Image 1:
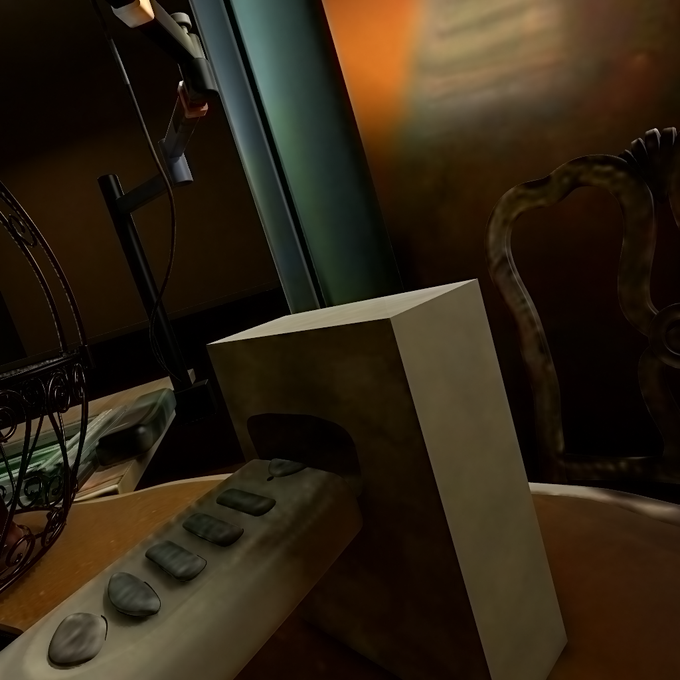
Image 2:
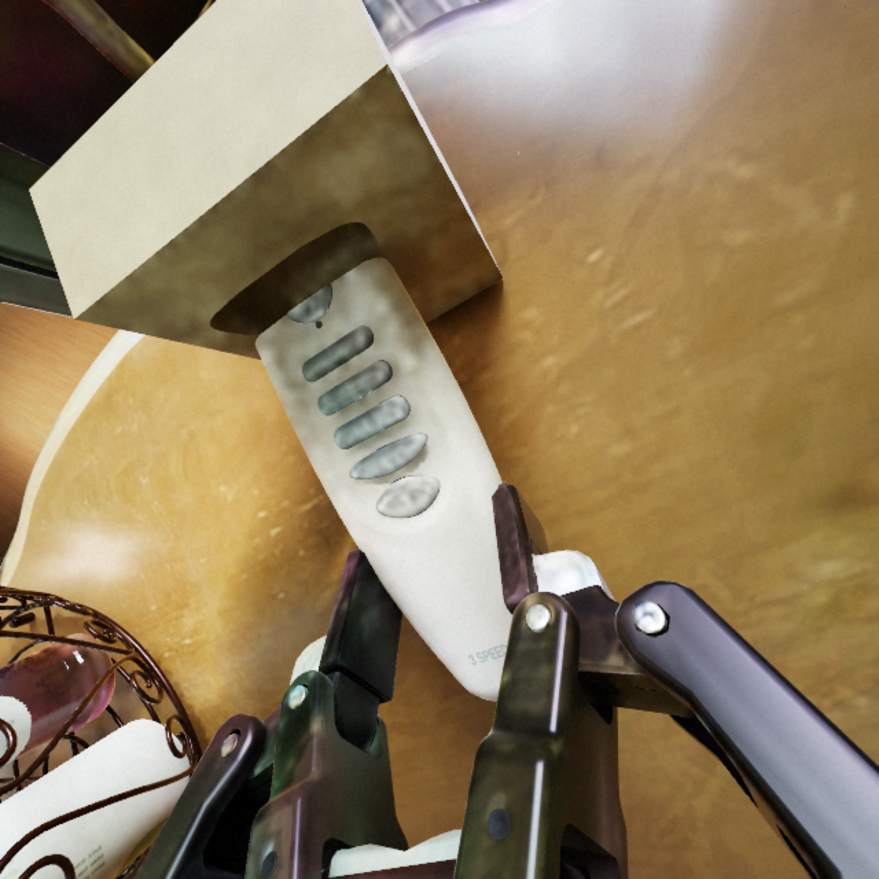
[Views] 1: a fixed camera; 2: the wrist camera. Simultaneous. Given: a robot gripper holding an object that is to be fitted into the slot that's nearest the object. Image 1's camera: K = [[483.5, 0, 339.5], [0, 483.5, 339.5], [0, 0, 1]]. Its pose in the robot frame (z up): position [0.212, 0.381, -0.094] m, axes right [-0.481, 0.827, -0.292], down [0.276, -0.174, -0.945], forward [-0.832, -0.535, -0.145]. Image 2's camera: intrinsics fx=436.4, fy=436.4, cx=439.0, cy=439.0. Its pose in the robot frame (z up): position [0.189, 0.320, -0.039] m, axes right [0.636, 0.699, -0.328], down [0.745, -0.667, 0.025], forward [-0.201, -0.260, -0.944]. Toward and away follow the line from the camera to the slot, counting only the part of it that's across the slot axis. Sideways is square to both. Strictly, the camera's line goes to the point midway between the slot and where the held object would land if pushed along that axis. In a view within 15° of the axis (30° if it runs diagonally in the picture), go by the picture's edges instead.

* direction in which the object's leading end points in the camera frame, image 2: [-0.46, -0.89, -0.02]
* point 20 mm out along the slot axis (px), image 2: (325, 350)
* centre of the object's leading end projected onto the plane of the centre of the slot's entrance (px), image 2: (321, 297)
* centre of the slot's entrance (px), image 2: (299, 287)
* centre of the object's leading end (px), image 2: (323, 302)
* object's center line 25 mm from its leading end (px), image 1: (240, 549)
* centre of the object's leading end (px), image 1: (305, 488)
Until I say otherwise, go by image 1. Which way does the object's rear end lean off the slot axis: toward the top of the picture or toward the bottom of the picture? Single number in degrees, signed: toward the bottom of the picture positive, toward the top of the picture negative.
8
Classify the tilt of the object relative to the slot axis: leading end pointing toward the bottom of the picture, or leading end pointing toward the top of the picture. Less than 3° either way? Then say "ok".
up
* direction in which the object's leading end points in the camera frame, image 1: [0.64, -0.45, 0.63]
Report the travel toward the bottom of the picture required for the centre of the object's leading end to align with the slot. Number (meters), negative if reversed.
-0.0094
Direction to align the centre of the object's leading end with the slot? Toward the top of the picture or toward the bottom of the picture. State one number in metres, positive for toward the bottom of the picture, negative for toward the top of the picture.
-0.0094
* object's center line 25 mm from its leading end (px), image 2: (362, 376)
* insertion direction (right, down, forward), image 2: [-0.40, -0.91, 0.12]
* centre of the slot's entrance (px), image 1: (299, 453)
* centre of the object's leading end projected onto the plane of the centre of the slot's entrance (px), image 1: (310, 485)
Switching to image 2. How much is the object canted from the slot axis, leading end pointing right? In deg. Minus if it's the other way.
-5
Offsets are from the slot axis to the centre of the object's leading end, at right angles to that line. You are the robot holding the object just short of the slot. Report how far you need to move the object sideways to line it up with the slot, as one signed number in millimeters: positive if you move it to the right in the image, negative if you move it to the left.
-4.8 mm
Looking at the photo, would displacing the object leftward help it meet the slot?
Yes
